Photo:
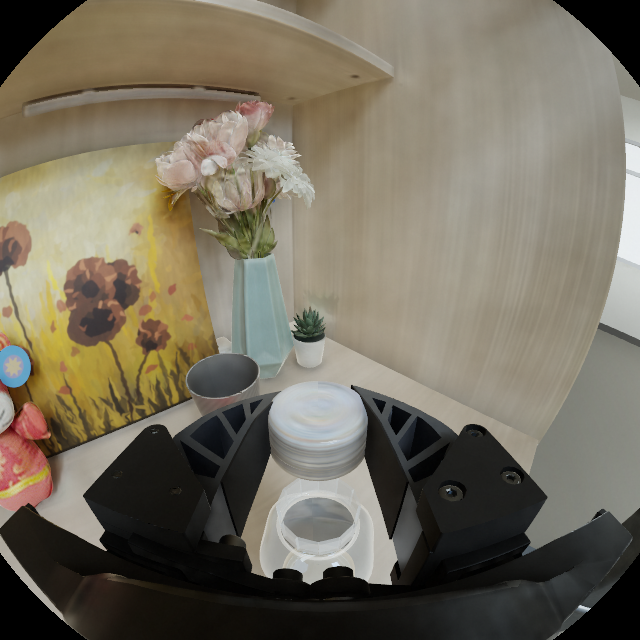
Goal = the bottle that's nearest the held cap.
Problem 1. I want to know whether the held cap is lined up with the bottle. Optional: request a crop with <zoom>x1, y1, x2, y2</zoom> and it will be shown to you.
<zoom>170, 320, 420, 570</zoom>
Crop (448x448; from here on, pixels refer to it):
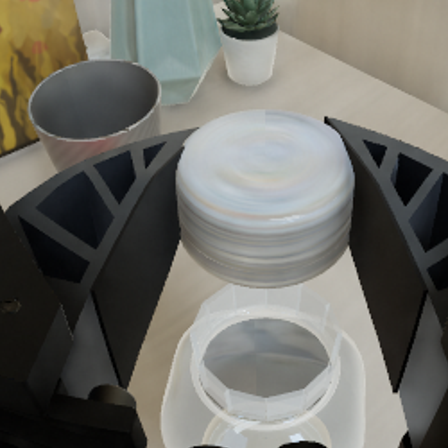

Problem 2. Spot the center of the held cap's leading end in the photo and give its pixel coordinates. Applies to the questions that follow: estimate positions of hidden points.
[265, 221]

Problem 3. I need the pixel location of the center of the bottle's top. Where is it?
[265, 335]

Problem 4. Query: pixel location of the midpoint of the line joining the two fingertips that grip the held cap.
[265, 143]

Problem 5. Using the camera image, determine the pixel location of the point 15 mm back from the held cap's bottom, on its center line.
[265, 175]

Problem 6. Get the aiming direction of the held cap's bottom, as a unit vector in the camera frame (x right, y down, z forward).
[0.00, 0.94, 0.35]

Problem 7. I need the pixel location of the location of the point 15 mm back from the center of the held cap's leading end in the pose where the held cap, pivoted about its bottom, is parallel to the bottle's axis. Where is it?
[265, 179]

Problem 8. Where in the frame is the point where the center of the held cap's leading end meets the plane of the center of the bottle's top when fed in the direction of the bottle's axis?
[265, 260]

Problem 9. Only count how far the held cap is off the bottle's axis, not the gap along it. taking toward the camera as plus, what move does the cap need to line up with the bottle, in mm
+22 mm

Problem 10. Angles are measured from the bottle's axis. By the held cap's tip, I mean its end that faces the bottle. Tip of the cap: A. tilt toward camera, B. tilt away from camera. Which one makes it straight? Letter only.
B

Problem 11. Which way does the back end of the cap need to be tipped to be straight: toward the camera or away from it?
The back end needs to be tipped toward the camera.
